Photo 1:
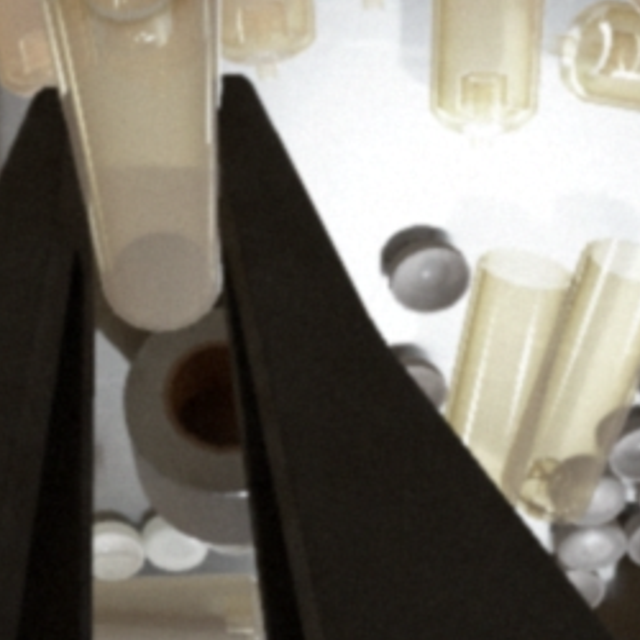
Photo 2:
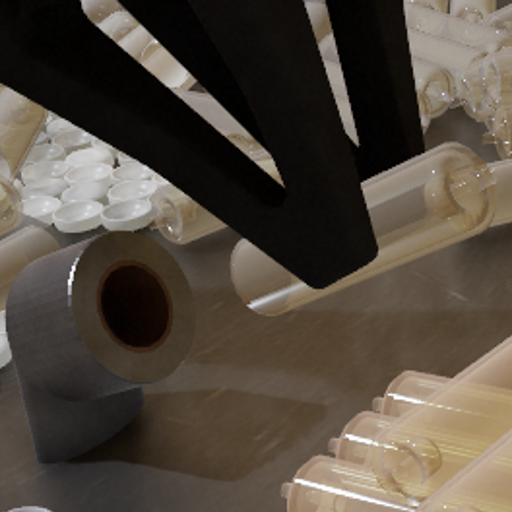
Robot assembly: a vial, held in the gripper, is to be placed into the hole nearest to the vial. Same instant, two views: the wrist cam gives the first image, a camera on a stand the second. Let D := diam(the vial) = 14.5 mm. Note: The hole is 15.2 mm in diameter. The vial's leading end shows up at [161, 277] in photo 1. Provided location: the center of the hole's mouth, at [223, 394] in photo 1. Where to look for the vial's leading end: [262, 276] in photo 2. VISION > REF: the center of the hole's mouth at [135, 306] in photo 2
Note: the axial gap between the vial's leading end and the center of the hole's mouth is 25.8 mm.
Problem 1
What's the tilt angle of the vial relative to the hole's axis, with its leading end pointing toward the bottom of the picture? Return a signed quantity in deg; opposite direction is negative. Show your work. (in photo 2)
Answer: Leading end at [262, 276]
50 mm back along its center line: [472, 184]
If it were straight, that would be at [483, 205]
The difference has a component of 23.8 px toward the top of the picture
At about 6.71 px/mm, that's 23.8 / 6.71 = 3.5 mm
Its tail end leans asin(3.5 / 50) = 4° that way, so its leading end points toward the bottom of the picture
Answer: 4
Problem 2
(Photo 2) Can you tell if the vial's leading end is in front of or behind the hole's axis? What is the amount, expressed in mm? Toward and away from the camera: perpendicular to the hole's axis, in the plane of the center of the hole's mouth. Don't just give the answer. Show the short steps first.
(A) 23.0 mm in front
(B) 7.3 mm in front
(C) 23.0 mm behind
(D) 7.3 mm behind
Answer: Photo 2: leading end at [262, 276], hole at [135, 306]
Photo 1: leading end at [161, 277], hole at [223, 394]
Let g be the gap along the axis, d the offset away from photo 2's camera, and s the offset downward in photo 2
s ≈ 1.8 mm
In photo 2 it looks 22.1 mm out along the axis: 0.64 g + 0.77 d = 22.1
In photo 1 it looks -7.0 mm across the axis (right is positive): -0.99 d + 0.14 s = -7.0
Solving: g = 25.7 mm, d = 7.3 mm
Answer: D
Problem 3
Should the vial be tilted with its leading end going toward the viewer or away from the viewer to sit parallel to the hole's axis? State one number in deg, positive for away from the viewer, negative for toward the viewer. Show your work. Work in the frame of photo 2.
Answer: Leading end at [262, 276]
50 mm back along its center line: [472, 184]
If it were straight, that would be at [483, 205]
The difference has a component of 3.7 px toward the viewer
At about 4.07 px/mm, that's 3.7 / 4.07 = 0.9 mm
Its tail end leans asin(0.9 / 50) = 1° that way, so its leading end points away from the viewer
Answer: -1
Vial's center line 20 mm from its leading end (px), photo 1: [151, 184]
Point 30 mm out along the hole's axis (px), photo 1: [220, 277]
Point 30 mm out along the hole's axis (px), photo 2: [245, 270]
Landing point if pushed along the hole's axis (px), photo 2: [168, 306]
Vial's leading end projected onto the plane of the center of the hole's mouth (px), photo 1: [173, 376]
